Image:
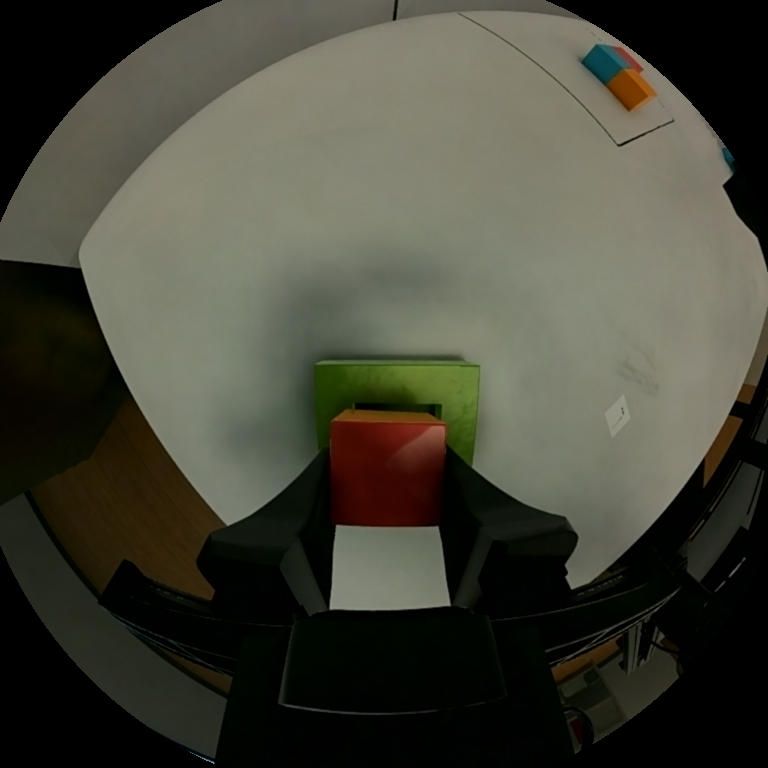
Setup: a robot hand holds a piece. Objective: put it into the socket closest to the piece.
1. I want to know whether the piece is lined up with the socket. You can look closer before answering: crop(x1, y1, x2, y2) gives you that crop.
crop(290, 360, 480, 550)
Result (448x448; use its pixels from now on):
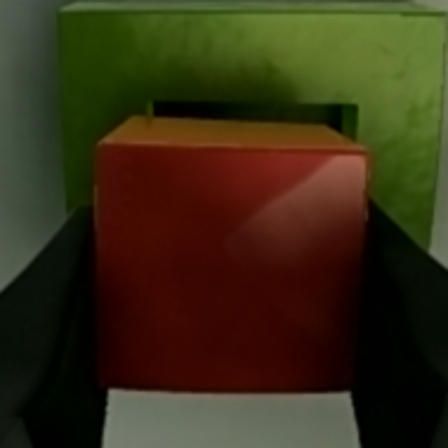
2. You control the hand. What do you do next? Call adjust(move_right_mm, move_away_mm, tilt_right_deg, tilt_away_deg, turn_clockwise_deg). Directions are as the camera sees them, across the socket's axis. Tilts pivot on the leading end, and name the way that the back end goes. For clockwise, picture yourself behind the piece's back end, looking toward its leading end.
adjust(5.8, 0.9, 0, 9, -2)
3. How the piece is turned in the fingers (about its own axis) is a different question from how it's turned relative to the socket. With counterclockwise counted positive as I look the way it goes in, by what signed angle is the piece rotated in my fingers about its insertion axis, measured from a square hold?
-3°
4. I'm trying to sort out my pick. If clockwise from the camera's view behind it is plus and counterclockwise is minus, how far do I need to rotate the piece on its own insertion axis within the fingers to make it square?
-3°
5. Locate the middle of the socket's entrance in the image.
(251,201)
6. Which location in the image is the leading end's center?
(226,216)
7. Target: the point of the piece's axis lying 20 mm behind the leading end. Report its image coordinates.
(228,242)
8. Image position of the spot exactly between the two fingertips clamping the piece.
(226,234)
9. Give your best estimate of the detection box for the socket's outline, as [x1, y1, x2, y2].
[145, 100, 358, 292]
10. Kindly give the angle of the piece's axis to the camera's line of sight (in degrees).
13
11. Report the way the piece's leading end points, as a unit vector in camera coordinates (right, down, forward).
[-0.01, 0.01, 1.00]
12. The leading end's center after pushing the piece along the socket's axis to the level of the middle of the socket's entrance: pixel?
(225,201)
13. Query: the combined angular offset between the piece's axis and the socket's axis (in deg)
9
